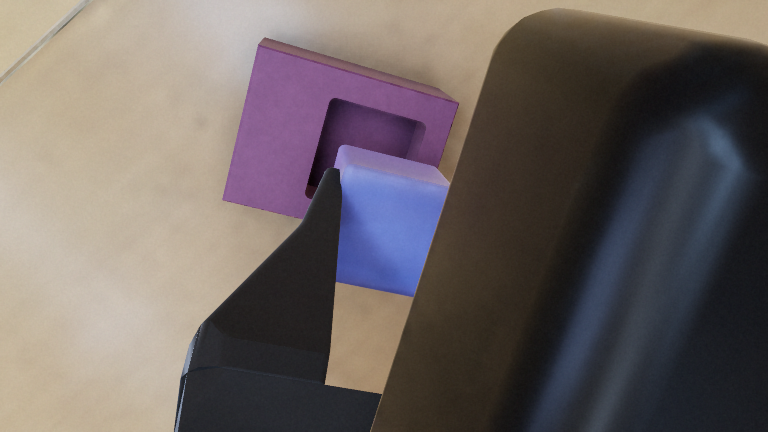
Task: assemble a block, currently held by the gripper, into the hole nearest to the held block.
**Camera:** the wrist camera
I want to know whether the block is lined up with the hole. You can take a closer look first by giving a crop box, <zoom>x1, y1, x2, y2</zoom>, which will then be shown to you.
<zoom>240, 10, 520, 290</zoom>
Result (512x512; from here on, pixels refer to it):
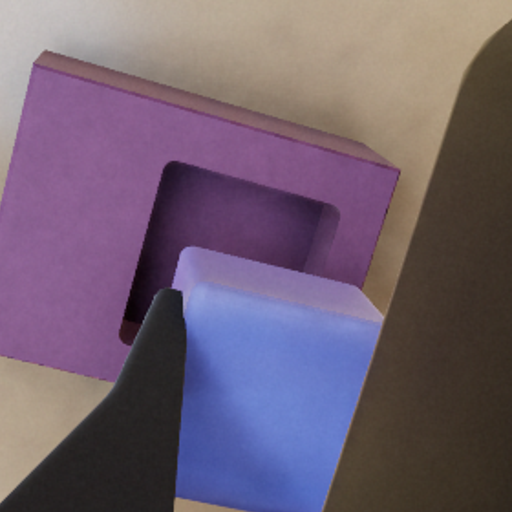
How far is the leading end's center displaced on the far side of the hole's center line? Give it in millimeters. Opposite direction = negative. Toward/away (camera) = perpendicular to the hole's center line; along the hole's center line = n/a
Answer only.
5.9
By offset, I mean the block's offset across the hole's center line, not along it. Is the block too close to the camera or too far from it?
Too far
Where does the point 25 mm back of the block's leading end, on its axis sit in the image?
(269, 410)
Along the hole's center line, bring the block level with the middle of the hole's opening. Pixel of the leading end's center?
(231, 309)
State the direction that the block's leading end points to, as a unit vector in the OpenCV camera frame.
[-0.13, -0.30, 0.94]
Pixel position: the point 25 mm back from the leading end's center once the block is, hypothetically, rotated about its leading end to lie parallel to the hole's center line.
(267, 414)
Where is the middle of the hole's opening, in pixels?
(229, 275)
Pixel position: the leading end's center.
(247, 356)
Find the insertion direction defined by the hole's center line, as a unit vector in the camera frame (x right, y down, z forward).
[-0.12, -0.33, 0.94]
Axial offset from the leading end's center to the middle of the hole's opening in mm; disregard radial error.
27.2 mm
